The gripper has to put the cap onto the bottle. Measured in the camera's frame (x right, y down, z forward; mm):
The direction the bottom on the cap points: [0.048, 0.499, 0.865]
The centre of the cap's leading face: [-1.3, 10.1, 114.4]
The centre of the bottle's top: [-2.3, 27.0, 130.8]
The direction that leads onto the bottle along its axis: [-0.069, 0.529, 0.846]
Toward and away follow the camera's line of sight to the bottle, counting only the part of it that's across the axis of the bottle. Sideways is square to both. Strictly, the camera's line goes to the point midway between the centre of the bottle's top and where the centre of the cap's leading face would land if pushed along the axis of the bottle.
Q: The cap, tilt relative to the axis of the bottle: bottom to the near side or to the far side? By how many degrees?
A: 2.8 degrees to the far side
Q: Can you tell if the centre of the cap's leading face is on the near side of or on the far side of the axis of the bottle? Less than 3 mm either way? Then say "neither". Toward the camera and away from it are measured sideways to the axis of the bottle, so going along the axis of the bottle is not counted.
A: Far side
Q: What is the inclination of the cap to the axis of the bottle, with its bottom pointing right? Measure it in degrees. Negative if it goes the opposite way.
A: 6.4
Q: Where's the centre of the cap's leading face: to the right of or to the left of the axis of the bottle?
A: Left
